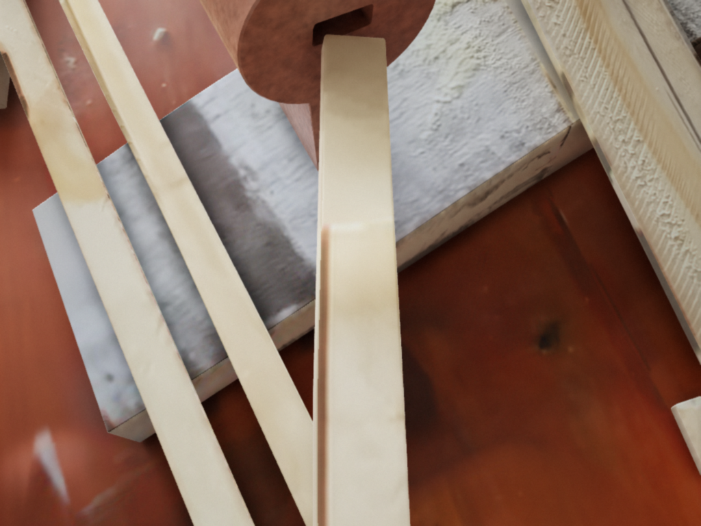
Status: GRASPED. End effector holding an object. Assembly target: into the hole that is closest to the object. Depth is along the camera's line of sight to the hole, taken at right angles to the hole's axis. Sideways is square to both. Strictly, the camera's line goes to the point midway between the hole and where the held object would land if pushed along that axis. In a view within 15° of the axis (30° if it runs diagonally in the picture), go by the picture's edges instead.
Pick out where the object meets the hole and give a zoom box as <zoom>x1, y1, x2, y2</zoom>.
<zoom>250, 0, 550, 300</zoom>
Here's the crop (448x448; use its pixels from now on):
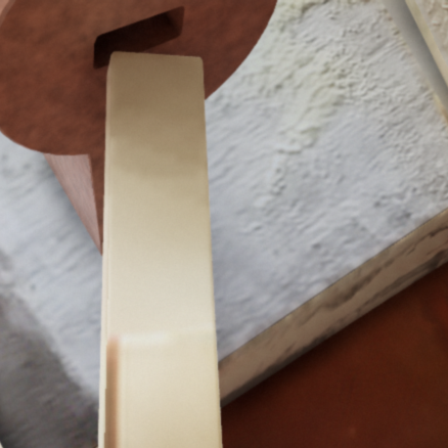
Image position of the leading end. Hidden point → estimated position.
(154, 63)
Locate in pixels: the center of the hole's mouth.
(138, 37)
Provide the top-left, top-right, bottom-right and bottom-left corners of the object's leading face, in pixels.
(110, 46), (203, 55), (196, 80), (106, 71)
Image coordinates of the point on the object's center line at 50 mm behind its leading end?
(158, 306)
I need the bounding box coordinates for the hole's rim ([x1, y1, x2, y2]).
[93, 7, 184, 67]
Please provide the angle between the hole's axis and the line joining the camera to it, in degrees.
54 degrees
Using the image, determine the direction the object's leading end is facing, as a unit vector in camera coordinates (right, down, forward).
[-0.01, -0.90, 0.44]
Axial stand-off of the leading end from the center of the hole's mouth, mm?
6.7 mm
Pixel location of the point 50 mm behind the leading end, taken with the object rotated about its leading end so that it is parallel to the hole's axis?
(296, 281)
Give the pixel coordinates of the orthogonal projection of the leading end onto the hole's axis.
(156, 64)
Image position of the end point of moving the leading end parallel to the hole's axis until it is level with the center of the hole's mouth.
(137, 37)
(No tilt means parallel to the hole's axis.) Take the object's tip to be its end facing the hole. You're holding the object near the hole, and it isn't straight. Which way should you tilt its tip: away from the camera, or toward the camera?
toward
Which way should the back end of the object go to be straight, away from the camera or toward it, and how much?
Away from the camera, 12 degrees.
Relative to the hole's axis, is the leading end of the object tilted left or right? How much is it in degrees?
right, 24 degrees
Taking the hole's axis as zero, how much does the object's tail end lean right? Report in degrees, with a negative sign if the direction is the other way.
-24
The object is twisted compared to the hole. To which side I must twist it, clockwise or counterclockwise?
Counterclockwise
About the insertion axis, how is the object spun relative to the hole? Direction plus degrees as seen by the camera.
CW 6°
